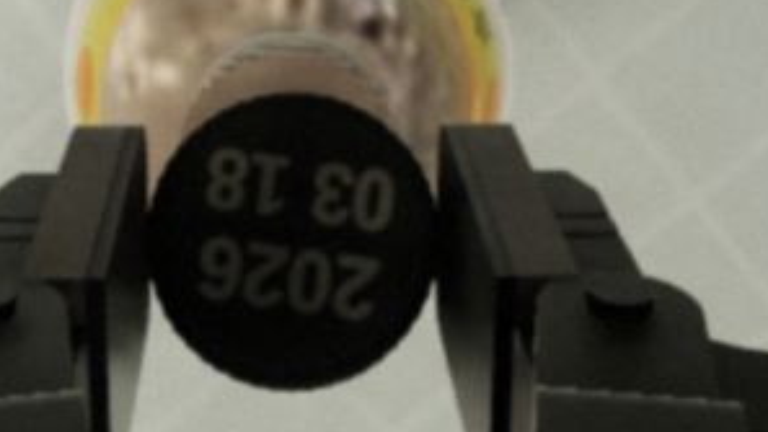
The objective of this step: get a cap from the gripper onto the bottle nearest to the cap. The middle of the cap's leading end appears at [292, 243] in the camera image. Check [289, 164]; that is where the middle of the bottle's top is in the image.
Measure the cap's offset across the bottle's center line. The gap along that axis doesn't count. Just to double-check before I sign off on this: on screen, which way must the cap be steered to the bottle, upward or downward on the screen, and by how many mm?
Upward, 6.3 mm
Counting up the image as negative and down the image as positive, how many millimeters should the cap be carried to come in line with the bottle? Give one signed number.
-6.3 mm
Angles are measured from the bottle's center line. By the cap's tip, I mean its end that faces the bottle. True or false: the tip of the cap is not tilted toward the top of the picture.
True
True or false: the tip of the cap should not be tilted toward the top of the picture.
False
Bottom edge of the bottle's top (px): [289, 274]
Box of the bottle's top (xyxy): [178, 55, 399, 272]
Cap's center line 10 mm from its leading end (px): [293, 238]
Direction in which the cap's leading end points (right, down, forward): [-0.02, 0.20, 0.98]
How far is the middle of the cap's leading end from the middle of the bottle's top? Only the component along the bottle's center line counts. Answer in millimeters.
Hard to tell when looking along the axis: about 0 to 18 mm. A side view would help.
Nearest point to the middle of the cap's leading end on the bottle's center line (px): [289, 185]
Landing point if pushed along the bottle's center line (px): [291, 219]
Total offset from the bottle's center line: 6.3 mm
